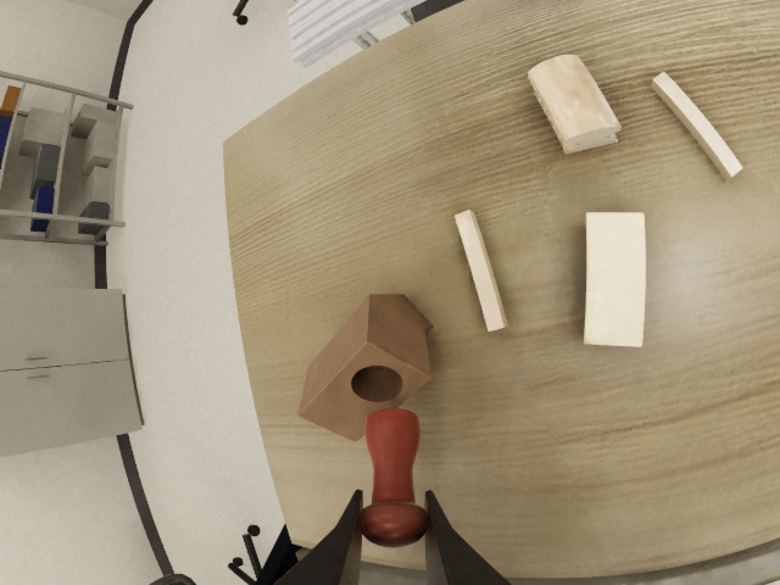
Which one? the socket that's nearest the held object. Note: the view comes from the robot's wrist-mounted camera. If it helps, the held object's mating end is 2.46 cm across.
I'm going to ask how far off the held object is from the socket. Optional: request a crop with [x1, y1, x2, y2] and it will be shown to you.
[210, 255, 540, 585]
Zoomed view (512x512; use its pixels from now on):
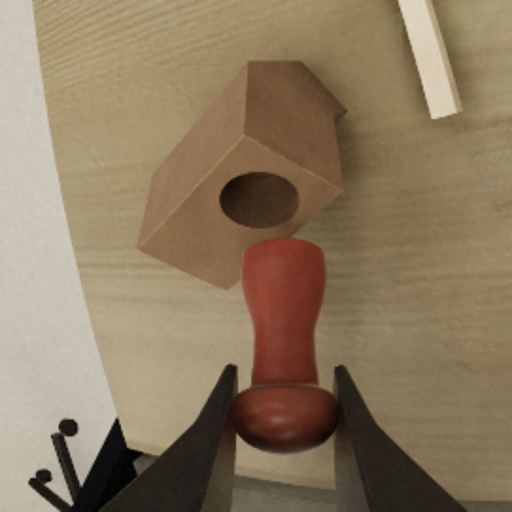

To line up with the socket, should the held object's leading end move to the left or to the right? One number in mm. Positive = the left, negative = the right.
7.2

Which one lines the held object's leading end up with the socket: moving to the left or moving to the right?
Left

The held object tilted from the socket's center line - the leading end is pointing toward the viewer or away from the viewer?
Toward

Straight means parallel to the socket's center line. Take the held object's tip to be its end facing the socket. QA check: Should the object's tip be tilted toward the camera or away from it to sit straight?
The tip should be tilted 13.8° away from the camera.
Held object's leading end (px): [283, 255]
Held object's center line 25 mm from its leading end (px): [284, 336]
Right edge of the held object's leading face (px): [325, 255]
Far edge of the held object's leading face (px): [283, 272]
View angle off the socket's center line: 44.9°
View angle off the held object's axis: 64.0°
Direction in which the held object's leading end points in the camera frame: [0.00, -0.70, 0.71]
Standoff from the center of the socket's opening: 22.2 mm
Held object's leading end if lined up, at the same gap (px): [258, 254]
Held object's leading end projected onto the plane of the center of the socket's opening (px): [282, 202]
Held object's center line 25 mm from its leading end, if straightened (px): [285, 327]
